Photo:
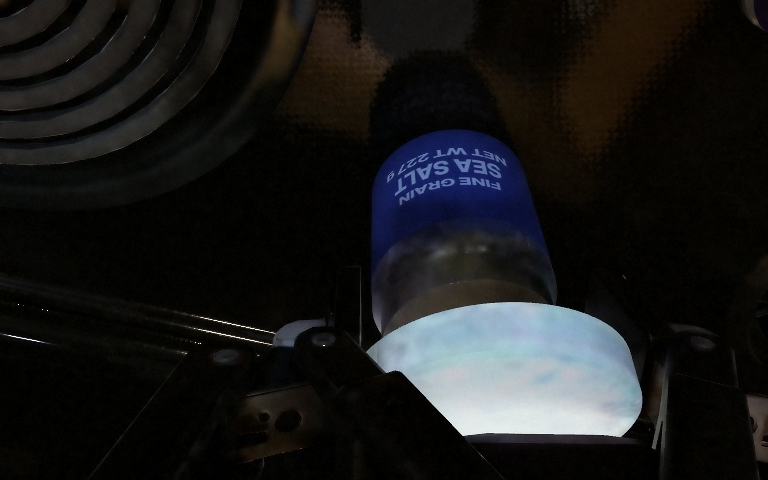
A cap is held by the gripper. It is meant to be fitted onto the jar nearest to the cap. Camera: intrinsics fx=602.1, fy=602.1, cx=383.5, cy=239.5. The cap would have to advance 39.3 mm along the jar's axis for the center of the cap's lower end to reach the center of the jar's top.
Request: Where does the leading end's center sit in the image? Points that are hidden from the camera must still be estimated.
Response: (488, 380)
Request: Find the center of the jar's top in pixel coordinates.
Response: (470, 342)
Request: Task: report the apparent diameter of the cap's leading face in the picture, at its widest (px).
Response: 280 px
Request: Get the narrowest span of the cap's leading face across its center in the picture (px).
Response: 134 px
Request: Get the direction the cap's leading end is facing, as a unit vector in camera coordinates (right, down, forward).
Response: [-0.02, -0.75, 0.66]
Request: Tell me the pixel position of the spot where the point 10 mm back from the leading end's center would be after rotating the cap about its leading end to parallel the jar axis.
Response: (495, 417)
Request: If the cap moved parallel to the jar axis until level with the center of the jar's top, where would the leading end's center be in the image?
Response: (467, 267)
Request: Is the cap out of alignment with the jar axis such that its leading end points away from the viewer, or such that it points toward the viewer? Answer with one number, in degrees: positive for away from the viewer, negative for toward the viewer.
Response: -6.6
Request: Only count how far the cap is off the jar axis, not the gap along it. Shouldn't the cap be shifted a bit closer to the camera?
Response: No
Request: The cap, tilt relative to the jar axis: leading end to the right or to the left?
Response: Right
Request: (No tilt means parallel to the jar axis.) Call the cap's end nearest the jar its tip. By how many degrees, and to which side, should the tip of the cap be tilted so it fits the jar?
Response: 1.9° to the left
